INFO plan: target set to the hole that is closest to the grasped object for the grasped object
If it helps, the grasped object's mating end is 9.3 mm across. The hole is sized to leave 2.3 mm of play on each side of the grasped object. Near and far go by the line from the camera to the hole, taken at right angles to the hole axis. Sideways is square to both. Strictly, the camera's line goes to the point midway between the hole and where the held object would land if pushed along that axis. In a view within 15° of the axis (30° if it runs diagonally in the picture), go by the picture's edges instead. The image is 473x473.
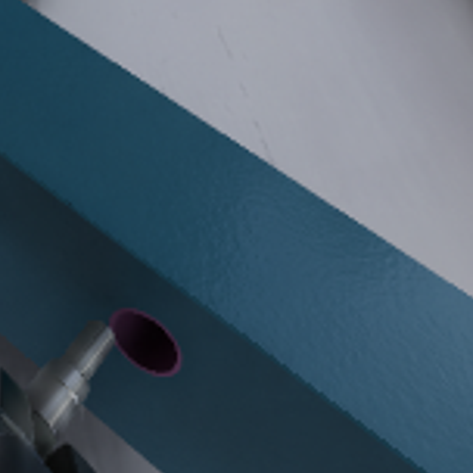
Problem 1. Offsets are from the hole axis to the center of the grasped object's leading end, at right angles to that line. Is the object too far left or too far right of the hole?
left
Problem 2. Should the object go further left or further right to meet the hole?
right
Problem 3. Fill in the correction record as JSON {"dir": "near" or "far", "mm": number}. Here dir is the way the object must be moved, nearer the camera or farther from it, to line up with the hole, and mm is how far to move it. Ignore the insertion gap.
{"dir": "far", "mm": 2}
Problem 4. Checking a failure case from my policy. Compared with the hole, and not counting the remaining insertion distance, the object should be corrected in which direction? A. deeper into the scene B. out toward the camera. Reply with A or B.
A
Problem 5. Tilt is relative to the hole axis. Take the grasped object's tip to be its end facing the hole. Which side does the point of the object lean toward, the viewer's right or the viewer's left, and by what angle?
The viewer's left, 3°
